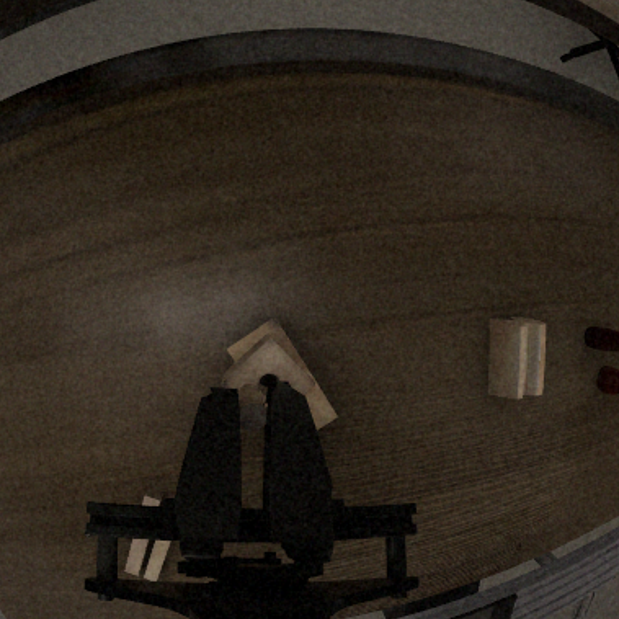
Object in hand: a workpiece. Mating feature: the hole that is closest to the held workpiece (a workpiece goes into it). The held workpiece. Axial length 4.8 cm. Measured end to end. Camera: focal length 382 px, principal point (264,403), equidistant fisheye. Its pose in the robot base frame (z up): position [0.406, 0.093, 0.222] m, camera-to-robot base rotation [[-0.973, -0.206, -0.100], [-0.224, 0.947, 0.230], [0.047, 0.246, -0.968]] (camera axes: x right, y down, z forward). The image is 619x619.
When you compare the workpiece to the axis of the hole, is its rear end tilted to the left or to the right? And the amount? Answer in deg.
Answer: 1° right
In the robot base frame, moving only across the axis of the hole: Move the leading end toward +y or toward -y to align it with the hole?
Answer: -y
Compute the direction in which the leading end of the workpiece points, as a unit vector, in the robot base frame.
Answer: [0.00, 0.07, -1.00]
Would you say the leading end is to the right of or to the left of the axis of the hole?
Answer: Left
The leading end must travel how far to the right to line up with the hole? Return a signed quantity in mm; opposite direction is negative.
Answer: 8.8
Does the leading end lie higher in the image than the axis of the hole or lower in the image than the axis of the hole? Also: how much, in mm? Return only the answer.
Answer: 3.9 mm lower
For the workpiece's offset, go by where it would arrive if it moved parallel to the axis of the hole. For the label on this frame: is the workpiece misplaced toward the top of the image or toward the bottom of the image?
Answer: Bottom
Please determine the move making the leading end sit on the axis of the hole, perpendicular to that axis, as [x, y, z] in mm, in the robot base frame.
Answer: [-7.7, -5.7, 0.0]
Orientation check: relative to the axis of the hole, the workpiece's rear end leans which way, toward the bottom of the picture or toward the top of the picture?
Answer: Up
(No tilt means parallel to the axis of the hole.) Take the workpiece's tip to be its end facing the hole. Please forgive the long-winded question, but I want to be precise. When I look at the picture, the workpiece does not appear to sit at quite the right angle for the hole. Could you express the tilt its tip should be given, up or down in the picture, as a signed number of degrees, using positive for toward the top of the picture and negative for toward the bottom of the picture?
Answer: +4°
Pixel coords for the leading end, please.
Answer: (249,394)
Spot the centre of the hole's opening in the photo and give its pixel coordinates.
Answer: (269,384)
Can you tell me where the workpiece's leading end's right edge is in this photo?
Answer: (259,393)
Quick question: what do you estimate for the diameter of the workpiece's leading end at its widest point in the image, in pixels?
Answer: 21
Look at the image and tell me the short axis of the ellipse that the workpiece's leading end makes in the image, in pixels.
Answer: 21
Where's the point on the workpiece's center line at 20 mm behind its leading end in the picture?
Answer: (250,401)
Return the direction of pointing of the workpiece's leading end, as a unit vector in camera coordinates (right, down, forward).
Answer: [-0.06, -0.17, 0.98]
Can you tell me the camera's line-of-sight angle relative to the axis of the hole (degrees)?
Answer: 12
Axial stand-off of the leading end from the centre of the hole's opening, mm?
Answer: Unclear from nearly end-on: about 0 to 13 mm. A look from the side would settle it.
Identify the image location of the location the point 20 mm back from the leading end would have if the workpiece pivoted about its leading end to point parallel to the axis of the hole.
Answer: (249,405)
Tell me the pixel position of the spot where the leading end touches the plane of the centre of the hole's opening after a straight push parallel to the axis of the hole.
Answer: (249,393)
